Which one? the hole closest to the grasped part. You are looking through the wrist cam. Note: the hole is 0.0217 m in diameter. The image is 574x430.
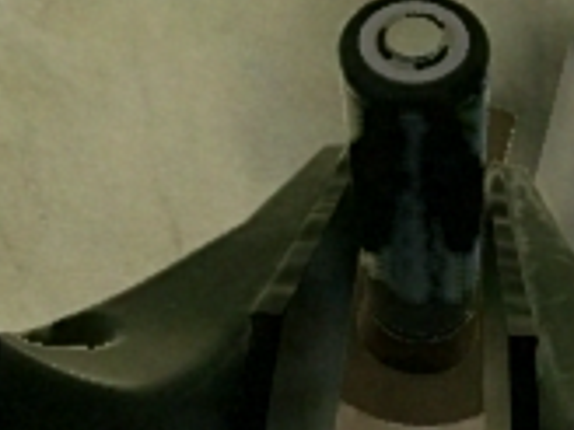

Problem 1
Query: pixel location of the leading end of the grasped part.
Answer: (421,297)
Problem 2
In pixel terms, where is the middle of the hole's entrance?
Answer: (418,322)
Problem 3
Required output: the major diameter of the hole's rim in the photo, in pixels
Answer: 122 px
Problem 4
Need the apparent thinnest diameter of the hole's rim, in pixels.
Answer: 101 px
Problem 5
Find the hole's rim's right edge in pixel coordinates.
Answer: (479,331)
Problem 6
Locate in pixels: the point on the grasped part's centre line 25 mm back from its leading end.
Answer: (419,220)
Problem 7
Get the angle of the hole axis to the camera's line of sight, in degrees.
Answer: 32.1 degrees
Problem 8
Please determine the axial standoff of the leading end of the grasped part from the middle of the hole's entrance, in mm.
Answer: 8.7 mm
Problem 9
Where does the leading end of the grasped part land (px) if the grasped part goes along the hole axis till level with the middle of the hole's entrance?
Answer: (417,323)
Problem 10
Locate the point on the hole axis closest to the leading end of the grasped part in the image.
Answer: (423,295)
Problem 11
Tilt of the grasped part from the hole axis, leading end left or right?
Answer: right
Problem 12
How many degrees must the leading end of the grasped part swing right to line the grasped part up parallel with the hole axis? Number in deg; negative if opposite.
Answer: -5.0
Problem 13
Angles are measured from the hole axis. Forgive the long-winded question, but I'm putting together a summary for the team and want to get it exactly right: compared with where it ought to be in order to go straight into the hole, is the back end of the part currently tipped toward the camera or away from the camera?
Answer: Toward
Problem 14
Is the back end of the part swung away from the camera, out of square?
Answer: No
